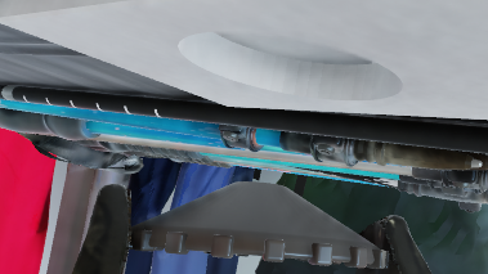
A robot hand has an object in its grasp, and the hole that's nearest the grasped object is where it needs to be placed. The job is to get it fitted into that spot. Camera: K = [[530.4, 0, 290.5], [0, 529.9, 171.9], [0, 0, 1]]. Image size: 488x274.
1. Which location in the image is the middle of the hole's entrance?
(290, 72)

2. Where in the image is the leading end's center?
(260, 185)

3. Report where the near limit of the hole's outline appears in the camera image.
(297, 39)

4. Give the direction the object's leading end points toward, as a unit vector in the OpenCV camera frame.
[0.08, -0.98, 0.16]

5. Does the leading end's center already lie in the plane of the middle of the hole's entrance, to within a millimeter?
no

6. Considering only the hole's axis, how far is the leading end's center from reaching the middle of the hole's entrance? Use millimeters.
24.7 mm

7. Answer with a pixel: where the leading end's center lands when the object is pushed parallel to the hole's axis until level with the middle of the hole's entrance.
(281, 70)

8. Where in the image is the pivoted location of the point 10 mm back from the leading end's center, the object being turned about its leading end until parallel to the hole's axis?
(251, 233)

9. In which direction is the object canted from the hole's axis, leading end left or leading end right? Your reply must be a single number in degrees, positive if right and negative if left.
-5.3

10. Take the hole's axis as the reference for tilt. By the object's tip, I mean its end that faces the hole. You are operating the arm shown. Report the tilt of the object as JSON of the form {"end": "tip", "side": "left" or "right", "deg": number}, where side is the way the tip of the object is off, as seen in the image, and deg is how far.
{"end": "tip", "side": "left", "deg": 5.3}

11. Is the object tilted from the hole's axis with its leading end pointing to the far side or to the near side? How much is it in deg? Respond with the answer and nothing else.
6.2° to the far side

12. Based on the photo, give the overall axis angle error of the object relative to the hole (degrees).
8.1
